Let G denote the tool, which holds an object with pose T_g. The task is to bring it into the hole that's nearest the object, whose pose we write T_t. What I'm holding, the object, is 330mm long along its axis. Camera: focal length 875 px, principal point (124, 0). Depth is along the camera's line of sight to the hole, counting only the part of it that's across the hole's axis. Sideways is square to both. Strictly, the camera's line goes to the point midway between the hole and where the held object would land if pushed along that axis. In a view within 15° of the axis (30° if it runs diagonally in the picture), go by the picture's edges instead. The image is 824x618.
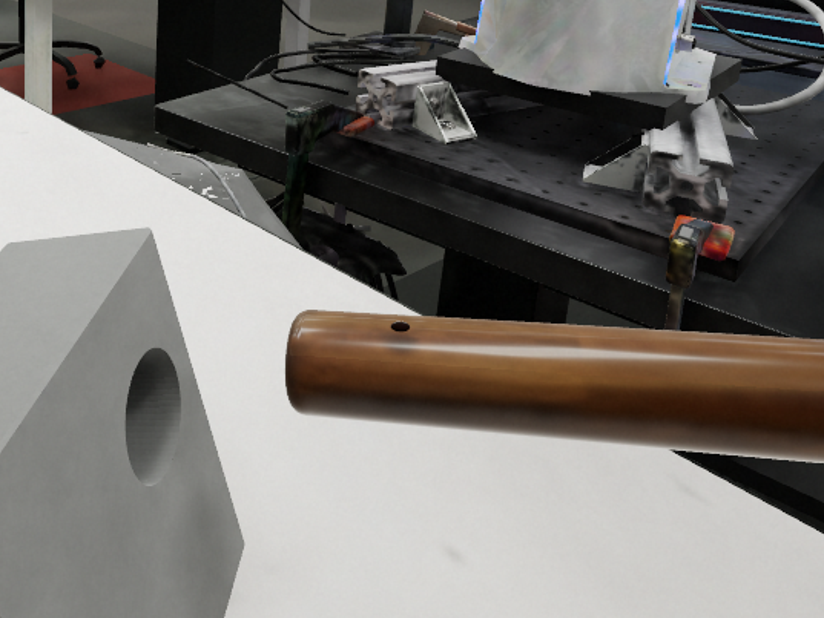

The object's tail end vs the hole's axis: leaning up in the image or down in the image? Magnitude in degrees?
Down, 6°
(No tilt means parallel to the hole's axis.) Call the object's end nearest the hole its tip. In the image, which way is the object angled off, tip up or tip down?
Tip up
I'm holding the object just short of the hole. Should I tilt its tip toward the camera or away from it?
Away from the camera.
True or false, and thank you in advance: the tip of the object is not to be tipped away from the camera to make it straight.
False
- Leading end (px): (290, 359)
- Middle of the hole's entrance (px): (154, 413)
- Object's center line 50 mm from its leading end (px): (704, 392)
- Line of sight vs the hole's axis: 65°
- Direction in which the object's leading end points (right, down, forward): [-0.92, 0.08, 0.38]
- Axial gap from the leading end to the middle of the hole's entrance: 22.4 mm
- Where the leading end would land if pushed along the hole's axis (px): (147, 365)
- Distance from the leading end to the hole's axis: 7.0 mm
